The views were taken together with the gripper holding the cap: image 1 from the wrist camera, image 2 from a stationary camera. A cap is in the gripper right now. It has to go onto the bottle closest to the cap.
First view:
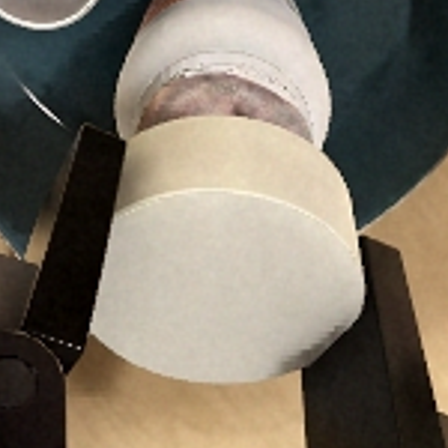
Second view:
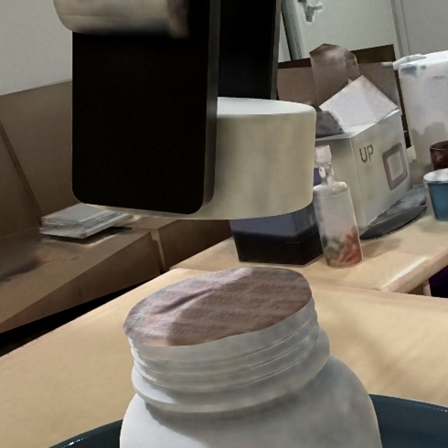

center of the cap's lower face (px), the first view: (218, 218)
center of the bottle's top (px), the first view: (219, 162)
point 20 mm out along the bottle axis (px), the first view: (219, 215)
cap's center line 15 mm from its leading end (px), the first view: (216, 290)
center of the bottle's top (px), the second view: (217, 301)
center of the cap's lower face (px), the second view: (191, 194)
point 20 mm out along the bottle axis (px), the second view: (195, 201)
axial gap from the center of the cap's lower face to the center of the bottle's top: 22 mm
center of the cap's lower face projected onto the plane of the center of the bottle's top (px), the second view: (215, 301)
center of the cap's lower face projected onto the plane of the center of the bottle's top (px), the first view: (219, 160)
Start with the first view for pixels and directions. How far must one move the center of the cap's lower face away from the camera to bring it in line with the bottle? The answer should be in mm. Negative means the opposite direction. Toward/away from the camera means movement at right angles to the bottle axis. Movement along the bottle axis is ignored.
0
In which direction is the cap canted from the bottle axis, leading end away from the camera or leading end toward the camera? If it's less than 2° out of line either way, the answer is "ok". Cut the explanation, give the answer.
toward
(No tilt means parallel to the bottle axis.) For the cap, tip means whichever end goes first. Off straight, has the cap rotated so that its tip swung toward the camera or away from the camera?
Toward the camera
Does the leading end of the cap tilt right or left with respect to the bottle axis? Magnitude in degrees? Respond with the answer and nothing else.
right, 1°
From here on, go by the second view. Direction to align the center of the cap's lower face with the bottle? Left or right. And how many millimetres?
0 mm
